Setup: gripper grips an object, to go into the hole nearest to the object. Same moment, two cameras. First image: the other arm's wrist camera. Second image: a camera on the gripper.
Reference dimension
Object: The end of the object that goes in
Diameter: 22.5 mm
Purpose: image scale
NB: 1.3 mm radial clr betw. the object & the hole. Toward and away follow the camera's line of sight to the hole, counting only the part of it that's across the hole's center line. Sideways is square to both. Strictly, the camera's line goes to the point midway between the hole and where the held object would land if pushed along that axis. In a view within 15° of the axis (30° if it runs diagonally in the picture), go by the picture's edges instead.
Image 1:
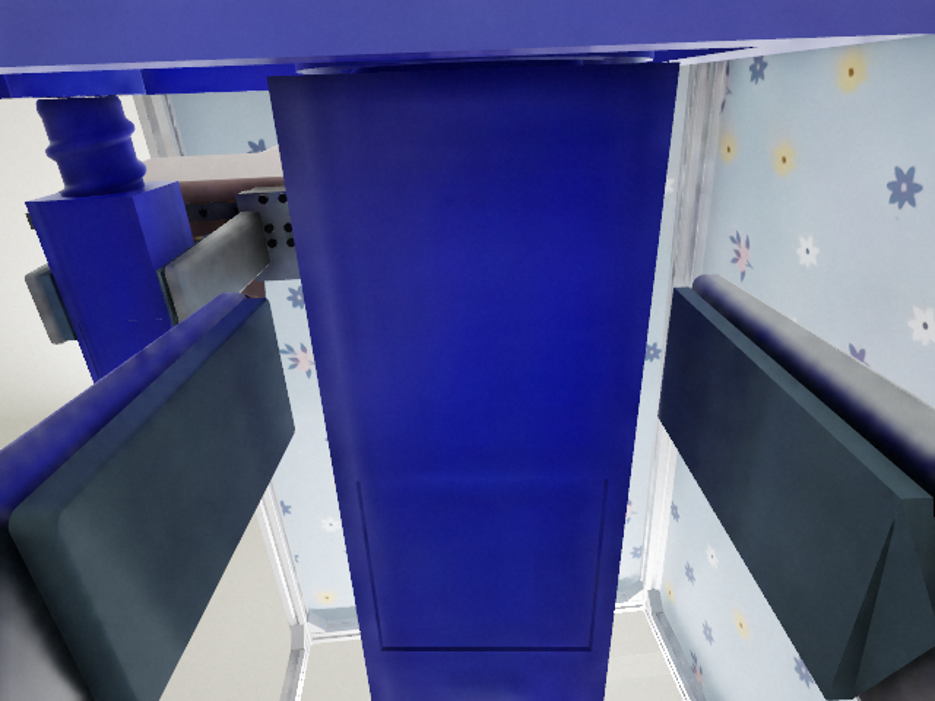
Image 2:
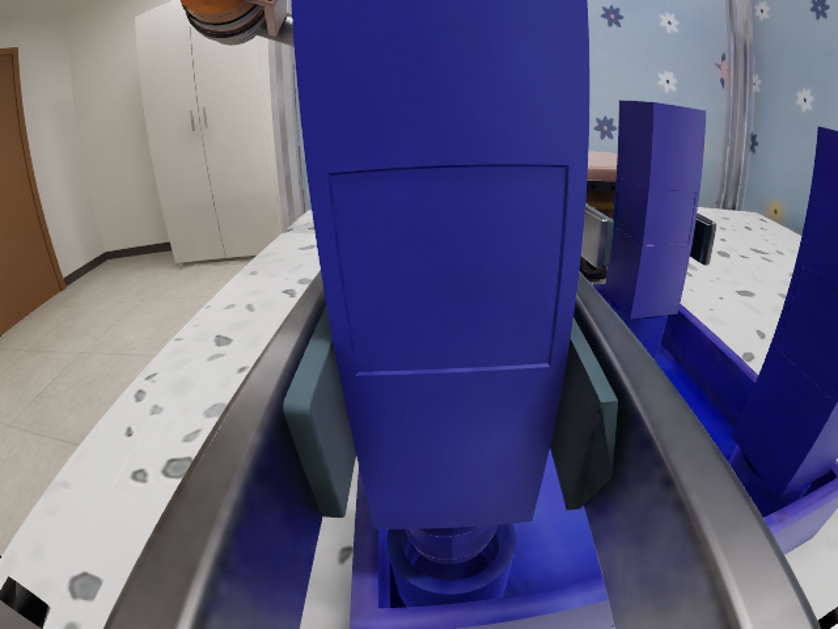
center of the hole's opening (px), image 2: (451, 537)

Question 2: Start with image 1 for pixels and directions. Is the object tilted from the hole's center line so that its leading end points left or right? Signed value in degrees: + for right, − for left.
-1
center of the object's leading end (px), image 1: (78, 98)
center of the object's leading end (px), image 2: (449, 530)
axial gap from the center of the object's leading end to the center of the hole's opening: 0.5 mm
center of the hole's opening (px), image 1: (82, 96)
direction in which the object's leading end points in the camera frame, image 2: [0.05, 0.88, 0.48]
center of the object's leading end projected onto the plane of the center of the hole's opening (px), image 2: (449, 531)
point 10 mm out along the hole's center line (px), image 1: (93, 133)

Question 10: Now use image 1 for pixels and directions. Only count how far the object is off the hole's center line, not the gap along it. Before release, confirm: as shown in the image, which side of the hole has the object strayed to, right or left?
Left

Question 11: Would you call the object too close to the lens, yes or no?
Yes

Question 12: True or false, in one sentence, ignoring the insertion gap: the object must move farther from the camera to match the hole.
True, it must move farther from the camera.
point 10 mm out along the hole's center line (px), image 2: (451, 516)
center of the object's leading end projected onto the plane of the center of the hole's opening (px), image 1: (77, 96)
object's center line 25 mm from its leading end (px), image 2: (449, 470)
